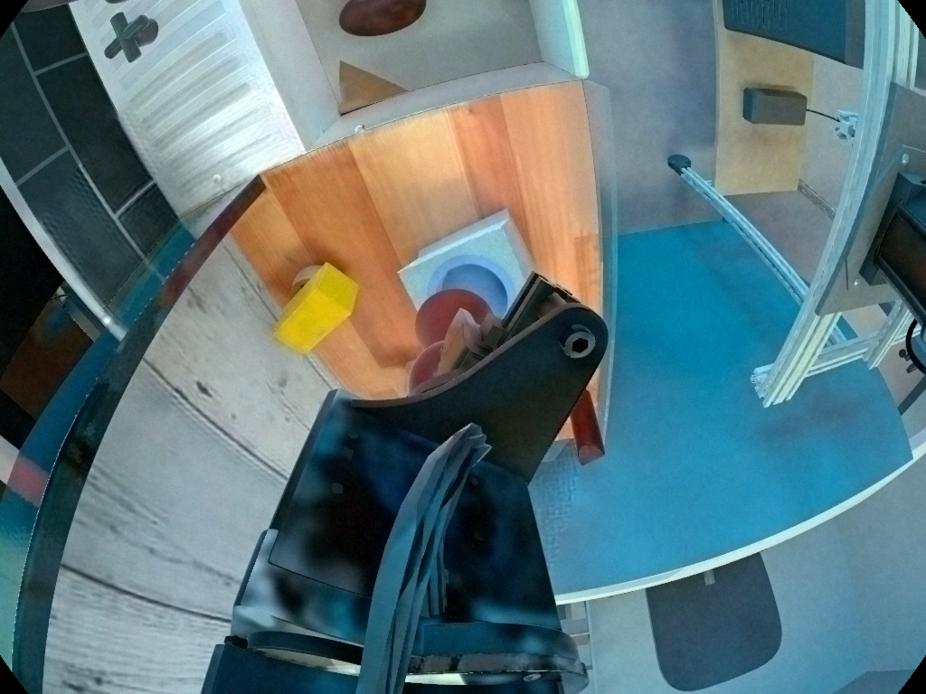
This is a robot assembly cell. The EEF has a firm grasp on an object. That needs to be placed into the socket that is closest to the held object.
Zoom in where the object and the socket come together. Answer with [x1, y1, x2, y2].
[370, 210, 550, 390]
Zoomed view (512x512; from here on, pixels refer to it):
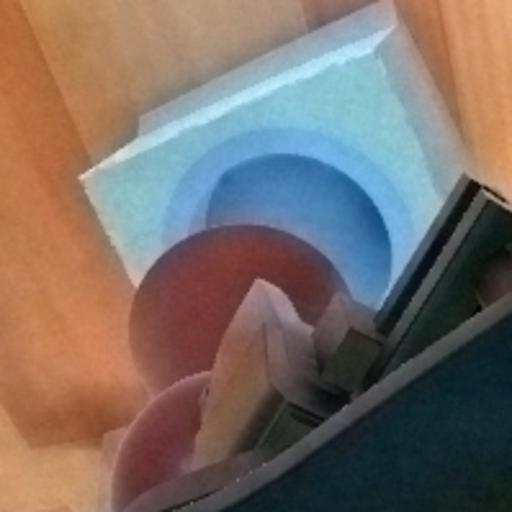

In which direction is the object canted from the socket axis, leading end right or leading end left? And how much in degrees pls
13.8 degrees left

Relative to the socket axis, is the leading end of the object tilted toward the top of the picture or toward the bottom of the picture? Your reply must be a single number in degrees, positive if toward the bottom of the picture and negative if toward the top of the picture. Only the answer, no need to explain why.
+2.7

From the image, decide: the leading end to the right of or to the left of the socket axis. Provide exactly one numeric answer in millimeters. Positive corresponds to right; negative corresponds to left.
+0.2

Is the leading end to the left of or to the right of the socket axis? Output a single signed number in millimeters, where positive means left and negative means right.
-0.2
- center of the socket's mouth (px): [287, 255]
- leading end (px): [243, 331]
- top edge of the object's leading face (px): [242, 221]
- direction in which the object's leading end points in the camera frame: [0.00, -0.40, 0.91]
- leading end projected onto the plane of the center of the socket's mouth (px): [288, 263]
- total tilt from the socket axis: 14.0 degrees
